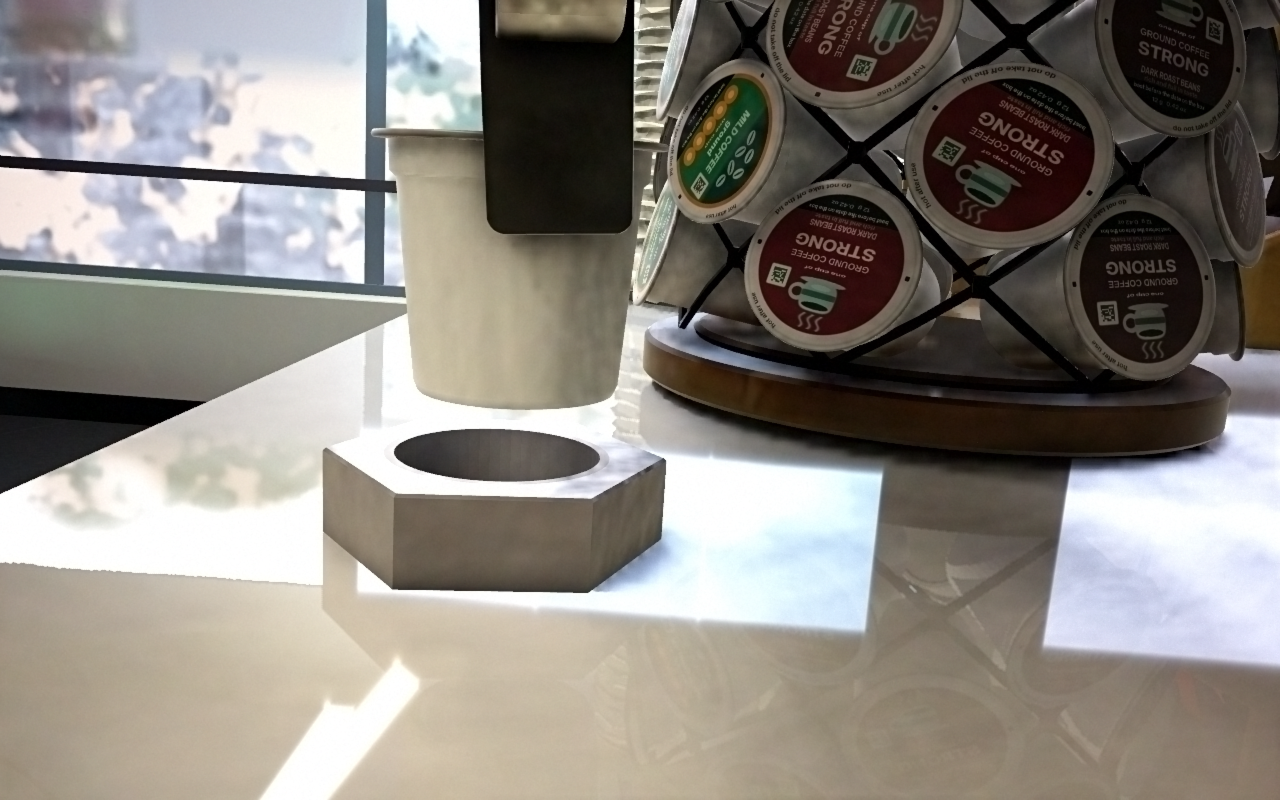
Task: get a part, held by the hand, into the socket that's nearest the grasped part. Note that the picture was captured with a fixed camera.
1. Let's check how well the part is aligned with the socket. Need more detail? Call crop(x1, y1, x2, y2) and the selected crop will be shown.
crop(310, 170, 810, 670)
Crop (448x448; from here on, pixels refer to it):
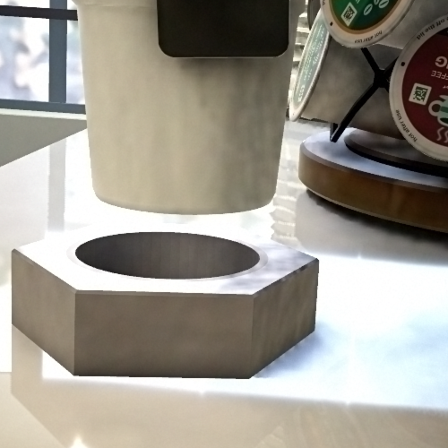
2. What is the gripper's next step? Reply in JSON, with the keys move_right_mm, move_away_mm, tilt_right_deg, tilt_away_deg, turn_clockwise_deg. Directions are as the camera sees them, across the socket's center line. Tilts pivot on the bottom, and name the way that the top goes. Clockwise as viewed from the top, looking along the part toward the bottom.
{"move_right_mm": -2.9, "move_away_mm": 11.2, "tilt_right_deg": 1, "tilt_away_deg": 0, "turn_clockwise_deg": 0}
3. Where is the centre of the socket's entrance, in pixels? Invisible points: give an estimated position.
[168, 253]
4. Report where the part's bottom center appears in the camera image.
[184, 197]
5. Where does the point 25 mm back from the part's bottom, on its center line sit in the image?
[187, 73]
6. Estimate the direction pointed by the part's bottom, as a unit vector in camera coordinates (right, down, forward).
[-0.05, 0.98, 0.21]
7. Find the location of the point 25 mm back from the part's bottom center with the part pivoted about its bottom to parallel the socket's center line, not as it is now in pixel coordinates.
[189, 73]
